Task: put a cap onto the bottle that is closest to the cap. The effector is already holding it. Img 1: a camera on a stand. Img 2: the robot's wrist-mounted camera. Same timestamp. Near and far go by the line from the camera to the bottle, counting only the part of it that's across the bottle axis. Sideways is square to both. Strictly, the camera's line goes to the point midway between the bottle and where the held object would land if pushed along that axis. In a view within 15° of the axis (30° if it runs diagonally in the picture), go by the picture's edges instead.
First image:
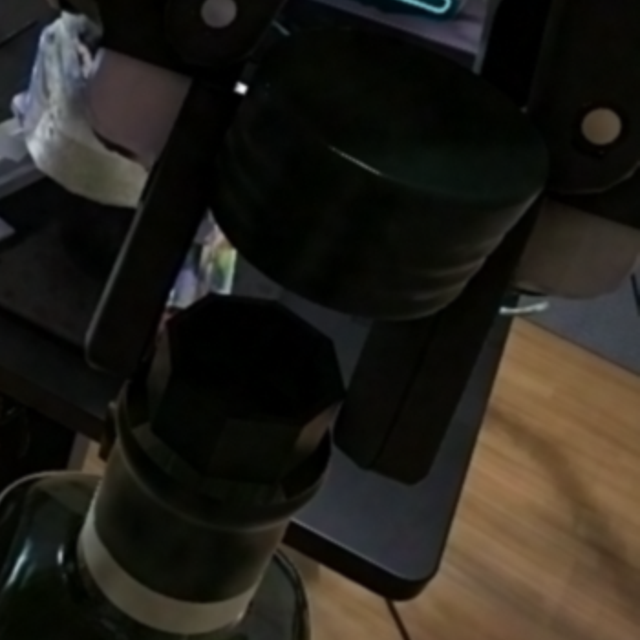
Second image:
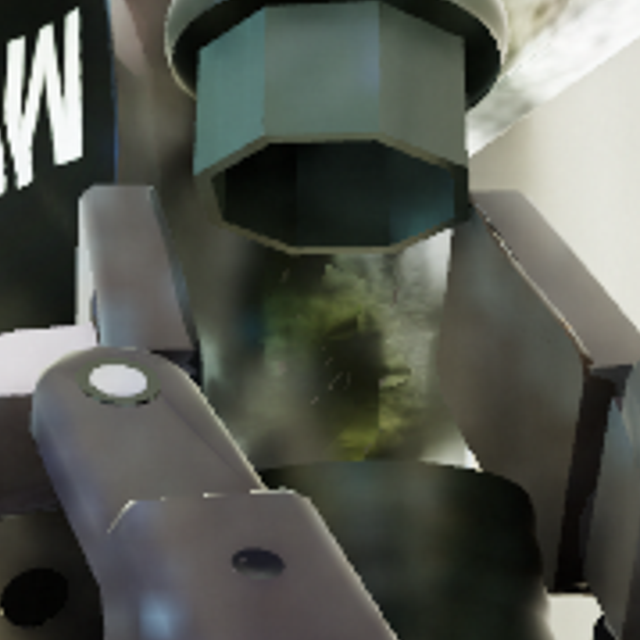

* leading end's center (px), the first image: (332, 222)
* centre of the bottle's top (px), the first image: (254, 355)
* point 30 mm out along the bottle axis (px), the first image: (326, 188)
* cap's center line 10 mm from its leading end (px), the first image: (373, 156)
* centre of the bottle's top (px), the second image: (333, 197)
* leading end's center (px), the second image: (343, 516)
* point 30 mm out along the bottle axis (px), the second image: (333, 520)
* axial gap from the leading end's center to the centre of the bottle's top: 28.4 mm
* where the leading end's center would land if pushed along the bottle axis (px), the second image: (342, 217)
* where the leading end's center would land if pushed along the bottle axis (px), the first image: (261, 378)
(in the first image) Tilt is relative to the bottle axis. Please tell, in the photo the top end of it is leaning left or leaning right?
right
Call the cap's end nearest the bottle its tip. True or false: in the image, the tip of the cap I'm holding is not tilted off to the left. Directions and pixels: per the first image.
False
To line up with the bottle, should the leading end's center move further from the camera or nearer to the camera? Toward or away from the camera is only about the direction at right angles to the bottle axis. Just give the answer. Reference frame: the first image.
further
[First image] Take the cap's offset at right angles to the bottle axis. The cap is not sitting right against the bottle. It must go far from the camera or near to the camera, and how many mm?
Far from the camera, by 3.7 mm.
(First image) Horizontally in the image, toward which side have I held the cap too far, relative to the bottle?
The right.
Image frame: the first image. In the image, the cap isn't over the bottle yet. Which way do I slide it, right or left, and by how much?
Left, 2.2 mm
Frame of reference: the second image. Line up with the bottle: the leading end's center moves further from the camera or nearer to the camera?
nearer
